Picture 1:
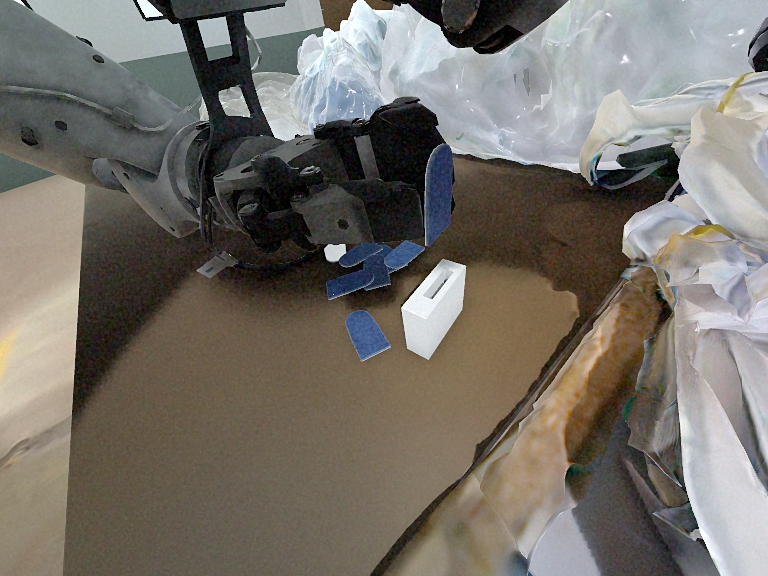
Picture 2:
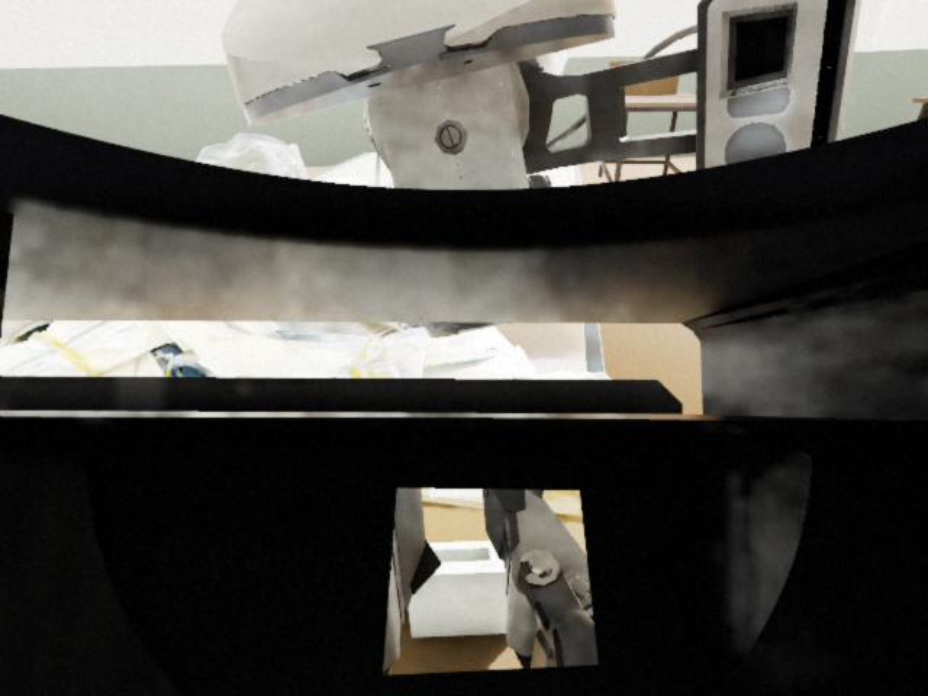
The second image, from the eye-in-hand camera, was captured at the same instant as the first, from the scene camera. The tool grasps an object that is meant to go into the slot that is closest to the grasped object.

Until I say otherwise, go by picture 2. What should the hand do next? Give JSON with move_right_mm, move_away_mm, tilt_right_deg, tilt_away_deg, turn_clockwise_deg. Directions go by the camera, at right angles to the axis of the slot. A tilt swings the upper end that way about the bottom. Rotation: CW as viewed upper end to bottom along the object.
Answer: {"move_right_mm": -0.3, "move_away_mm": 0.1, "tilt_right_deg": -1, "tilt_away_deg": -2, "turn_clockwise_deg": -1}
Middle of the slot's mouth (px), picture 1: [438, 283]
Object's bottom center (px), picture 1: [438, 234]
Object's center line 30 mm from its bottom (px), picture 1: [439, 166]
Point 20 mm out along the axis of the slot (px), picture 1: [438, 252]
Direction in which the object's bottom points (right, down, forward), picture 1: [0.13, 0.69, 0.71]
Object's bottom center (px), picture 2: [457, 495]
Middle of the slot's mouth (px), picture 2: [458, 555]
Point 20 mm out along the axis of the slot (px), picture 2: [457, 517]
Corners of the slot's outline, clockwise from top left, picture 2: [427, 550], [489, 547], [490, 560], [427, 562]
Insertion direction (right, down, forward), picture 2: [0.02, 0.88, 0.48]
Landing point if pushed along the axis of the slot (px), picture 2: [459, 555]
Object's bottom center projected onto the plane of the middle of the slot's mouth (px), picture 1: [438, 283]
